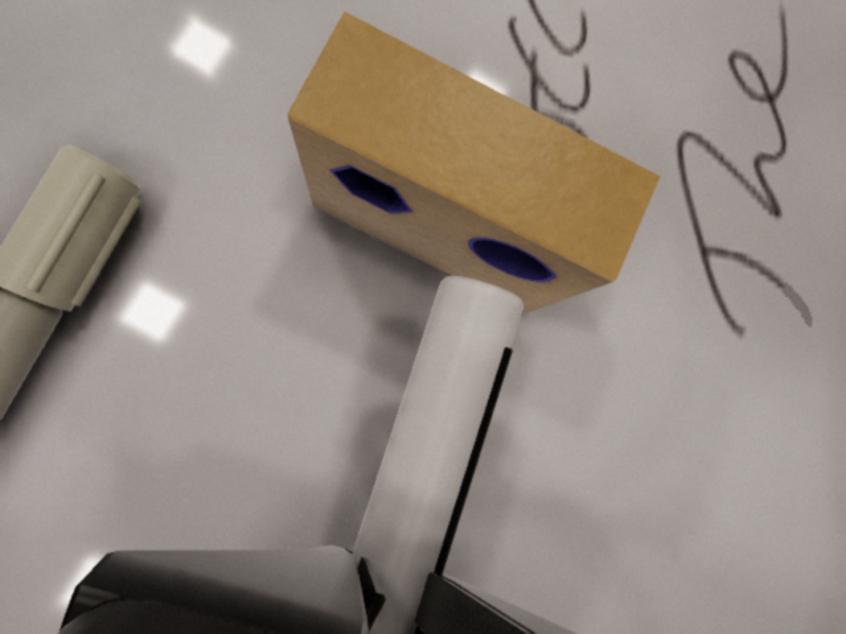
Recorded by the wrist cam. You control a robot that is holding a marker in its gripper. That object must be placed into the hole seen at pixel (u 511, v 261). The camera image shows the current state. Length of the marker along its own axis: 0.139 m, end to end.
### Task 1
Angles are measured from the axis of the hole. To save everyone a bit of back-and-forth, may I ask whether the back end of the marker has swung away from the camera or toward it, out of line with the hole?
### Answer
Away
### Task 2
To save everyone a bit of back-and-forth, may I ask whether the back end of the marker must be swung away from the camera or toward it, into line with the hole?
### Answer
Toward
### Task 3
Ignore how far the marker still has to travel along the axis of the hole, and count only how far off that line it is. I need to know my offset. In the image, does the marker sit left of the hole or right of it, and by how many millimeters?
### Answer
Left of it, 2.9 mm
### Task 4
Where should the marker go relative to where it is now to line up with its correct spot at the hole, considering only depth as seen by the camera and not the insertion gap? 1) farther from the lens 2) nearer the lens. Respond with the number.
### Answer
1
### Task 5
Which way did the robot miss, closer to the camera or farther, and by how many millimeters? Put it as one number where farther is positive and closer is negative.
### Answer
-14.9 mm
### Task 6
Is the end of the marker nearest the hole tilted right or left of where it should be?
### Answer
left
